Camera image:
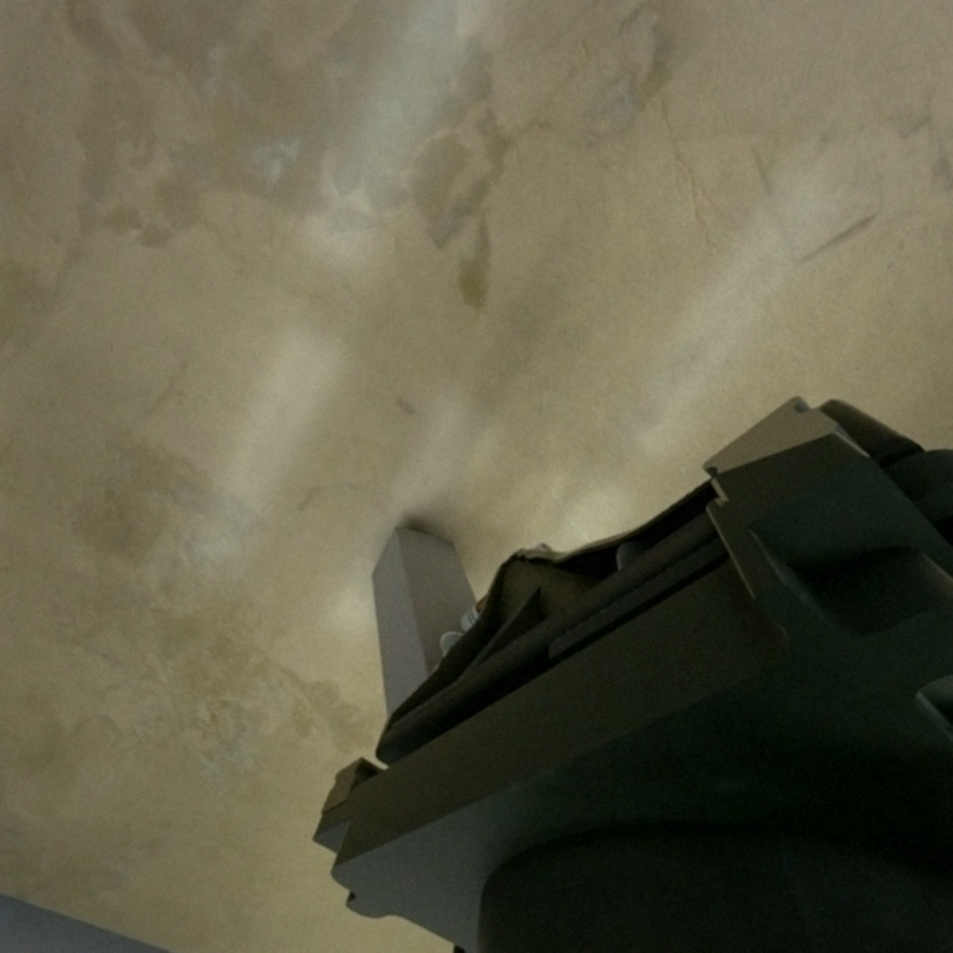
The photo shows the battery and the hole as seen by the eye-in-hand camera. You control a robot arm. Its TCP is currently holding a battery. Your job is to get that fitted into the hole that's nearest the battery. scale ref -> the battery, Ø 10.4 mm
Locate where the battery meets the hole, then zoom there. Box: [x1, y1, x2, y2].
[400, 540, 530, 670]
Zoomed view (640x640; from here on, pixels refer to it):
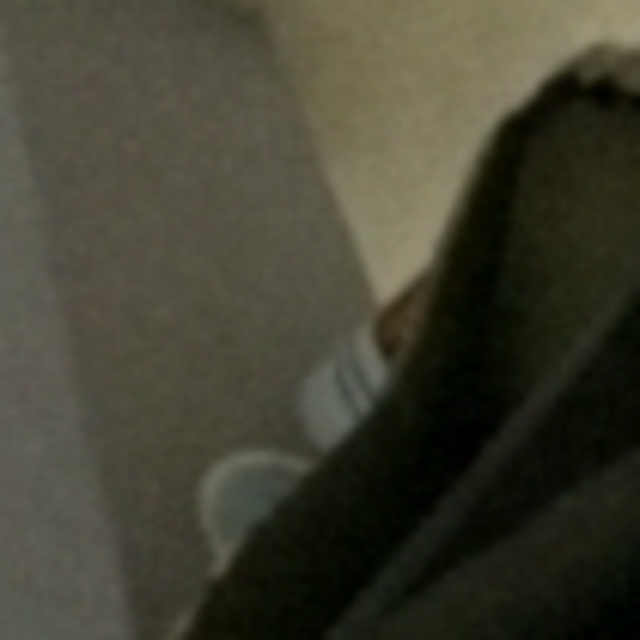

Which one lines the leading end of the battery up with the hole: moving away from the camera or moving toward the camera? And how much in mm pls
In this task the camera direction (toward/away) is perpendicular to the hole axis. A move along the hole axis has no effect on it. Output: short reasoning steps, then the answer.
Leading end at (349,438), hole at (302,538)
Gap along the axis ≈ 4.7 mm
Pushed straight in, it lands at (321,484)
Its miss has a component of 55.1 px away from the camera
Scale that way ≈ 8.32 px/mm
Offset = 55.1 / 8.32 = 6.6 mm
Answer: 6.6 mm toward

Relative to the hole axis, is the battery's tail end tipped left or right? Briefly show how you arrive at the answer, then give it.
Leading end at (349,438)
10 mm back along its center line: (437,354)
If it were straight, that would be at (410,336)
The difference has a component of 32.6 px right
At about 13.81 px/mm, that's 32.6 / 13.81 = 2.4 mm
Its tail end leans asin(2.4 / 10) = 14° that way, so its leading end points left
Answer: right
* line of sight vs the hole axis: 54 degrees
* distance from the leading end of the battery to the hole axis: 6.7 mm
